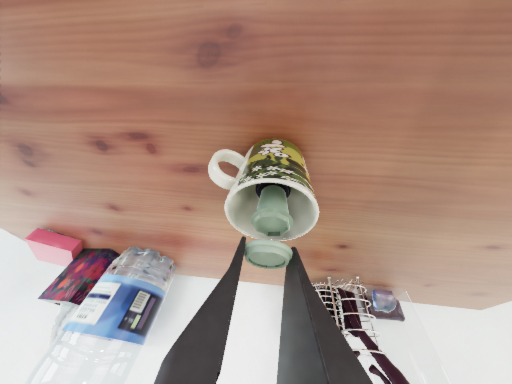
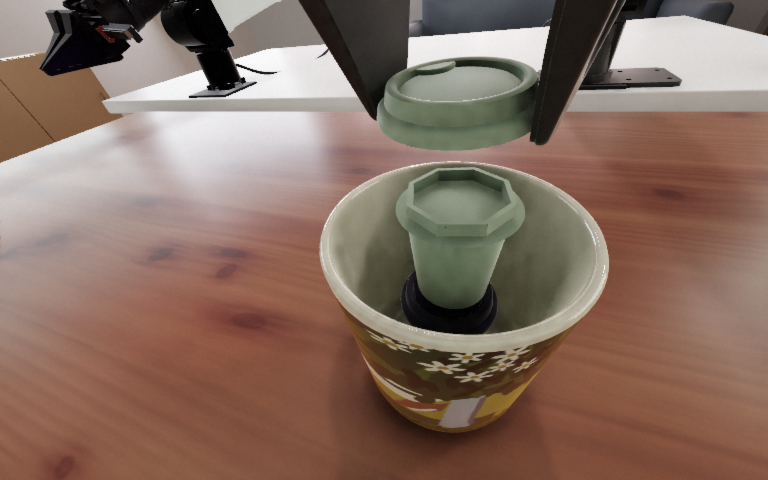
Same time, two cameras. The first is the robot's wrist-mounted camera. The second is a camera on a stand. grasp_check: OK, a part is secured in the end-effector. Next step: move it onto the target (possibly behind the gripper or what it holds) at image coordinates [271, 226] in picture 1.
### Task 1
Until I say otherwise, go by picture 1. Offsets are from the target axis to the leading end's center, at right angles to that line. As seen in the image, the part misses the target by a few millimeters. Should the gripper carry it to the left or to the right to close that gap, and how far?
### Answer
To the right, 1.9 mm
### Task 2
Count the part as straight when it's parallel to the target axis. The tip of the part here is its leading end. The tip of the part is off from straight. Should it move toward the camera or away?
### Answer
away
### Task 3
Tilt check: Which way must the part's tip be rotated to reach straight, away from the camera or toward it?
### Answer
The tip must be rotated 4° away from the camera.
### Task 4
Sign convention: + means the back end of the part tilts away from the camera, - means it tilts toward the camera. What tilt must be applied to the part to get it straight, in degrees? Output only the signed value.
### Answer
-4
